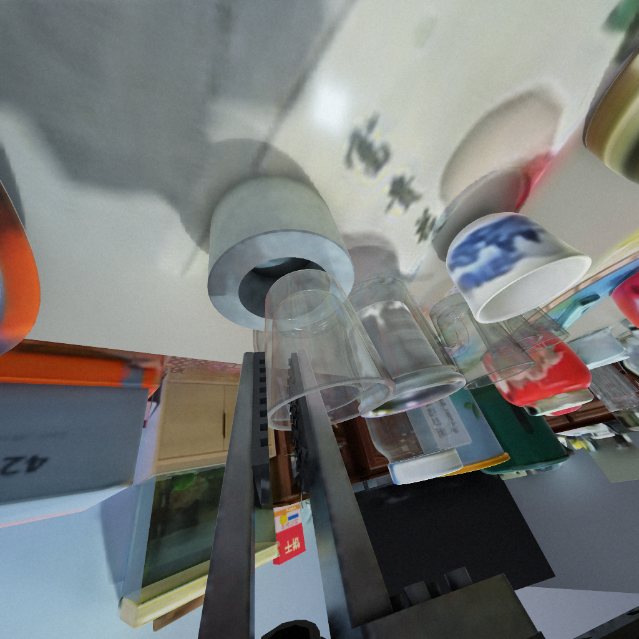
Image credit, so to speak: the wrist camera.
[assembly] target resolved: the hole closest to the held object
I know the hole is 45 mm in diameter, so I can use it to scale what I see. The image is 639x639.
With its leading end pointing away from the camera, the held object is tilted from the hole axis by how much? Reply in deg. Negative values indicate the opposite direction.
3
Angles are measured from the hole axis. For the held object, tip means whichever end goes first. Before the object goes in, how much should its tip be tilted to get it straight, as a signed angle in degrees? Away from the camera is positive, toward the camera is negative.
-3°
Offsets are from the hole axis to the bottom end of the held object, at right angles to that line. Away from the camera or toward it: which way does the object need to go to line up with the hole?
toward
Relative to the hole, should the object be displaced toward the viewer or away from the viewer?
Toward the viewer
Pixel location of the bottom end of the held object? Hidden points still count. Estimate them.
(304, 297)
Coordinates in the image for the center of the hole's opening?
(286, 293)
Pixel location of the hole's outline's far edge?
(292, 318)
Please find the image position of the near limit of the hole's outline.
(277, 258)
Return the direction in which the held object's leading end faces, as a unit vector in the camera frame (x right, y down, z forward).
[-0.22, -0.78, 0.59]
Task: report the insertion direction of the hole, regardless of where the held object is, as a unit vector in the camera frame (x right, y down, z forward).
[-0.22, -0.81, 0.54]
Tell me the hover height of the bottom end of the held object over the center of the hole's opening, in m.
0.0031
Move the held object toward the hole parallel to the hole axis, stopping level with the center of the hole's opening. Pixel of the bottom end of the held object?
(302, 293)
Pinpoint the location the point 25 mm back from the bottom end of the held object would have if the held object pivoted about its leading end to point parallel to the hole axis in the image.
(314, 340)
